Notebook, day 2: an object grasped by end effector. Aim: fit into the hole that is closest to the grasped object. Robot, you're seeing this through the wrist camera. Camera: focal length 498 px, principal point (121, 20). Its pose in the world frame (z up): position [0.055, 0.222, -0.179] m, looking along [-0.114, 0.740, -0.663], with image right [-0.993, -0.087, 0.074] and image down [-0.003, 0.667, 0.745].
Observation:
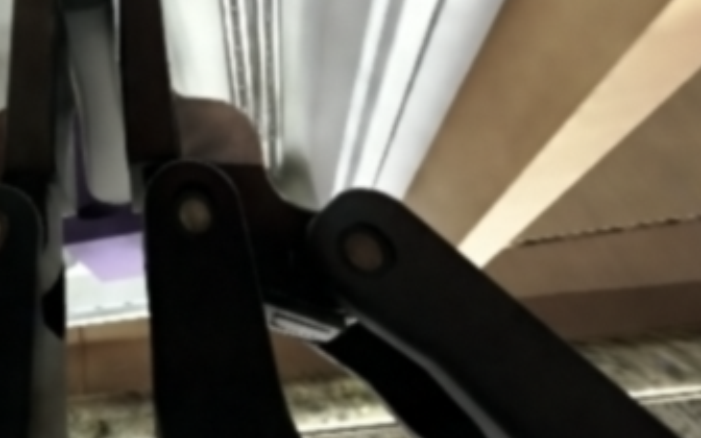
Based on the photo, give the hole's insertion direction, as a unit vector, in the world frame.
[-0.33, 0.94, 0.00]
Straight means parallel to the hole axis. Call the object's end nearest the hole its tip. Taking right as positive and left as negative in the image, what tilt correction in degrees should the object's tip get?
11°
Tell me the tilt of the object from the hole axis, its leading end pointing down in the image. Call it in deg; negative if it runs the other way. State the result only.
-3
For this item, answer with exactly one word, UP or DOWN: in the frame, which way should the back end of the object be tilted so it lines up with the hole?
UP
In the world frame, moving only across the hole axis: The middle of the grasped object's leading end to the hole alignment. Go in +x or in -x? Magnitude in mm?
+x, 9 mm
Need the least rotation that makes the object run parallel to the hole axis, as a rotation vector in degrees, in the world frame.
[3, 1, 11]
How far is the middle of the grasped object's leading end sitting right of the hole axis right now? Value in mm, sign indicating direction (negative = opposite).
+9
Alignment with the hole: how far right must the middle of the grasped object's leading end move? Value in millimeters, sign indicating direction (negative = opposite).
-9
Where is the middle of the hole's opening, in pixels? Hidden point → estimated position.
(102, 209)
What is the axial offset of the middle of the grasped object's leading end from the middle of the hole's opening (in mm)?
9 mm
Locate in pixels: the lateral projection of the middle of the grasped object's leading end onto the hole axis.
(95, 200)
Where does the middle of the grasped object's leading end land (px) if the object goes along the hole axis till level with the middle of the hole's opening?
(126, 207)
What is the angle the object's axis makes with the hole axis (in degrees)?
12 deg
